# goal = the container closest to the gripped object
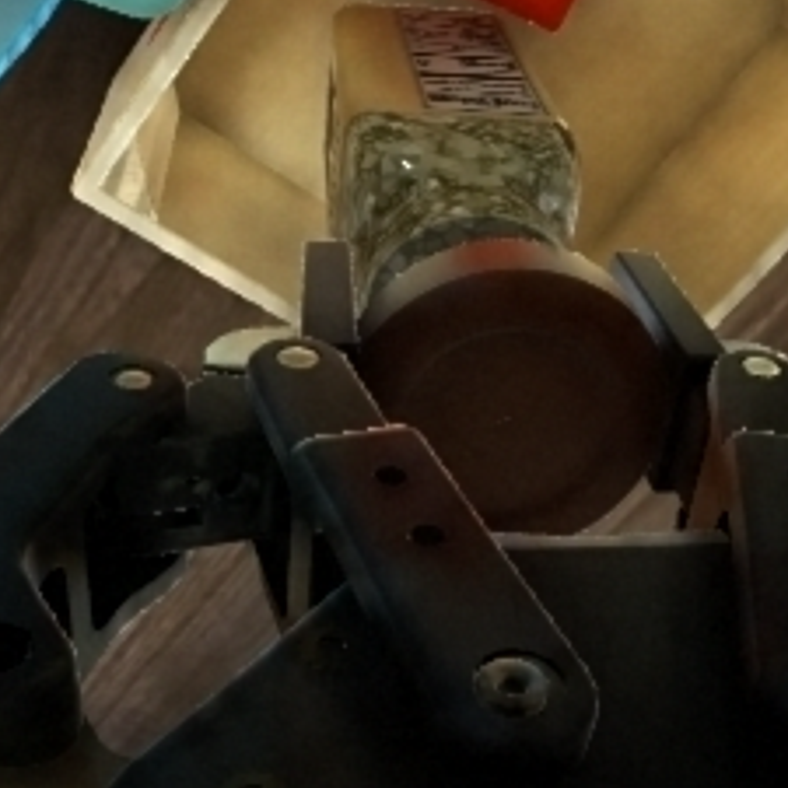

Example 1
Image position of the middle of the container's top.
(473, 314)
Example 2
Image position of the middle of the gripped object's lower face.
(496, 385)
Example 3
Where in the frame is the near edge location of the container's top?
(445, 215)
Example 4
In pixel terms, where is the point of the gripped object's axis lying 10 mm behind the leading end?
(506, 422)
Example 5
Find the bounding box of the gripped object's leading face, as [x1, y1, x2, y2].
[337, 237, 650, 513]
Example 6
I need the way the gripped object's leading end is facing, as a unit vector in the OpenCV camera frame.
[0.06, -0.36, 0.93]
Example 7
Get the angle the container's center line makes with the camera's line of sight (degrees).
34.1 degrees
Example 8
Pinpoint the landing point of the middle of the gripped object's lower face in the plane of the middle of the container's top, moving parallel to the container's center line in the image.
(473, 303)
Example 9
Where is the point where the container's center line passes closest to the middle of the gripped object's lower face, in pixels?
(495, 397)
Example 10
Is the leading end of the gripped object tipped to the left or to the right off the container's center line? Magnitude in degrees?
right, 0.1 degrees
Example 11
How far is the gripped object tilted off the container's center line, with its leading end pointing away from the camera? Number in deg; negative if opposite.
+7.6
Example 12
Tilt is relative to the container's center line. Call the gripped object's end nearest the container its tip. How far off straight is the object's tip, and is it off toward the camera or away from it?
7.6°, away from the camera
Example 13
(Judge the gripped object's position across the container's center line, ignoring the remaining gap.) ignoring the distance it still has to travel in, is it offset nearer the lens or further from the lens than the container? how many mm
nearer the lens, 2 mm
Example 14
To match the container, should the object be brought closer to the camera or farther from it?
Farther
